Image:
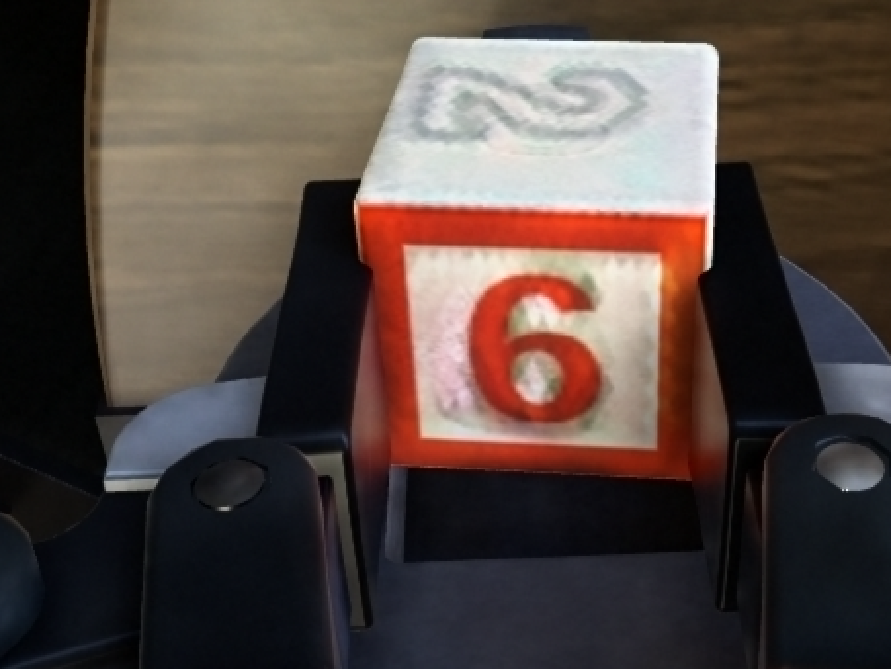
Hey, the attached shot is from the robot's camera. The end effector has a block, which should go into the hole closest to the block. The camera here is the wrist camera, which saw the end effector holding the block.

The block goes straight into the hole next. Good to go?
No. Swing the block's rear end 6 deg to the near side, pivoting on its leading end. Roll it 8 deg counterclockwise, as seen from its rear end. Then guide it straight in.
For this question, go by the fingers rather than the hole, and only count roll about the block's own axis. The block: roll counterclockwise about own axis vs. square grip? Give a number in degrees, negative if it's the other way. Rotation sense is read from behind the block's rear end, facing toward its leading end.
-8
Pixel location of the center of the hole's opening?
(556, 423)
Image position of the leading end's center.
(555, 373)
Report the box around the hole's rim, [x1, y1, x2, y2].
[384, 304, 742, 563]
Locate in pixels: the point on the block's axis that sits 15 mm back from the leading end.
(553, 249)
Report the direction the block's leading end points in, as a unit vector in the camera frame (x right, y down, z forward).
[0.03, 0.83, 0.56]
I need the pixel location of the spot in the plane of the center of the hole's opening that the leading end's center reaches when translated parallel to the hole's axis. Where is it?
(556, 425)
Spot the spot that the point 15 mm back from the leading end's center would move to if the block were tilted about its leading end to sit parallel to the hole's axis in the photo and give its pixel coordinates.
(553, 258)
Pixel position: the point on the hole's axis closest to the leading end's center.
(555, 370)
